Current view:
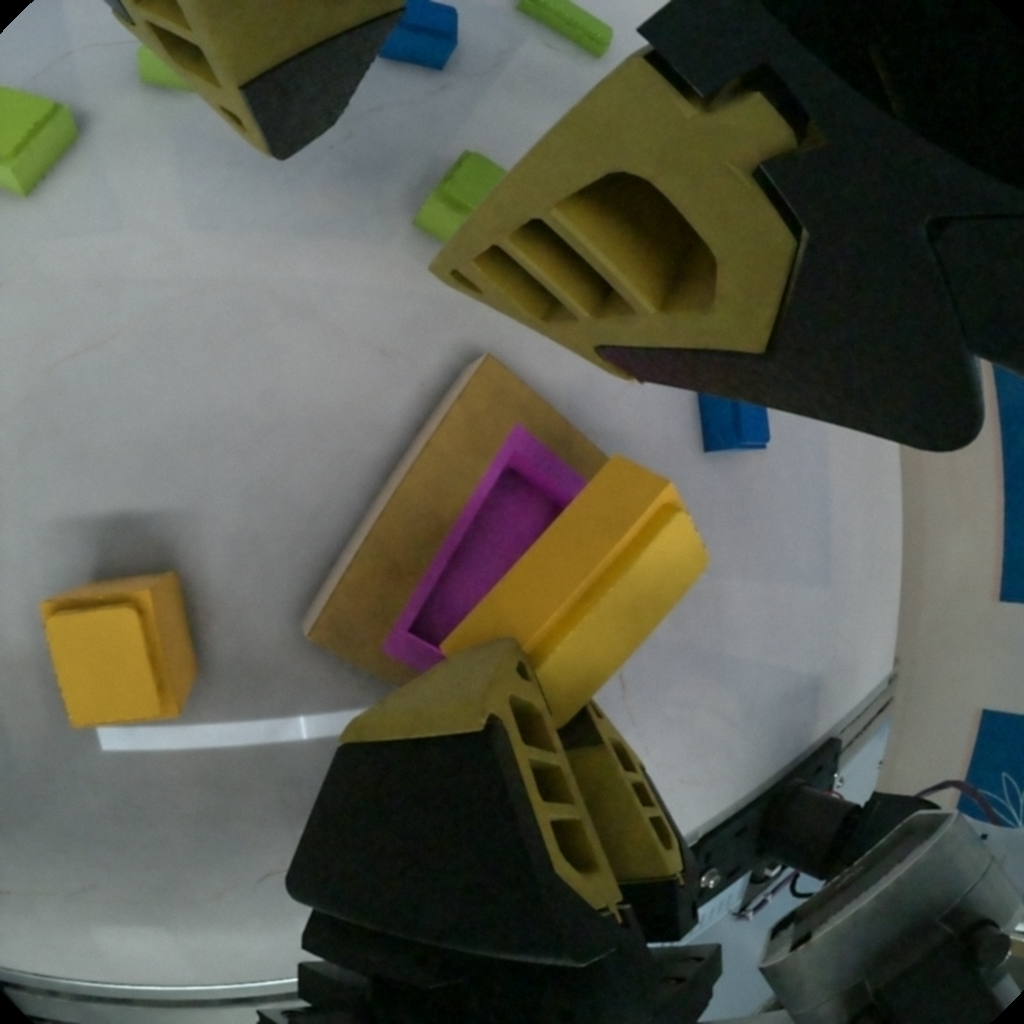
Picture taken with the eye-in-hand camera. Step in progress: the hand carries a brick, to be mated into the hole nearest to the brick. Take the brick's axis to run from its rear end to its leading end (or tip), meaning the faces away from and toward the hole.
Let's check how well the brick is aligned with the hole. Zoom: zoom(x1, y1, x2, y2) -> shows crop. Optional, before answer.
zoom(350, 280, 800, 730)
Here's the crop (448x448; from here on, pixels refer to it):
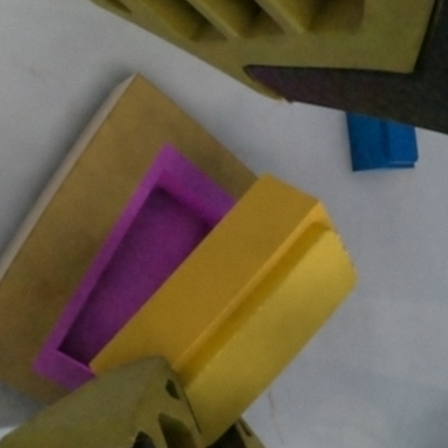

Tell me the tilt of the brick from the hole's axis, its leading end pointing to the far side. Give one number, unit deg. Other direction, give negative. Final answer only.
-10

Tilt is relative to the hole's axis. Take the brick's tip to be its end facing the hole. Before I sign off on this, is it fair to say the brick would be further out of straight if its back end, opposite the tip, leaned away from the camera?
Yes

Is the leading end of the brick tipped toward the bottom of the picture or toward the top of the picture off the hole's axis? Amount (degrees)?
Up, 23 degrees

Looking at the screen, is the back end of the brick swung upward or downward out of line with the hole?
downward

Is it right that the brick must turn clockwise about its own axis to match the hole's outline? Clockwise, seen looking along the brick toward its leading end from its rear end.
No

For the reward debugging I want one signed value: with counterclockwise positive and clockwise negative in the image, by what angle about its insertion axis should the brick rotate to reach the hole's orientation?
4°

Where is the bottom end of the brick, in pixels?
[208, 297]

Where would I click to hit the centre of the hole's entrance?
[153, 285]

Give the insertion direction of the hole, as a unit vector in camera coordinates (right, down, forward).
[-0.48, 0.01, 0.88]

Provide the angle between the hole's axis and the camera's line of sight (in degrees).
28 degrees

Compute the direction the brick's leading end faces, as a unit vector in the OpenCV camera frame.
[-0.49, -0.41, 0.76]

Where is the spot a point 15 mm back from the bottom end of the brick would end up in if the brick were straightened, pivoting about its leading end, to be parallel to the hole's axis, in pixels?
[244, 304]

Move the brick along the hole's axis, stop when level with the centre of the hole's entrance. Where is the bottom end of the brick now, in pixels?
[154, 286]
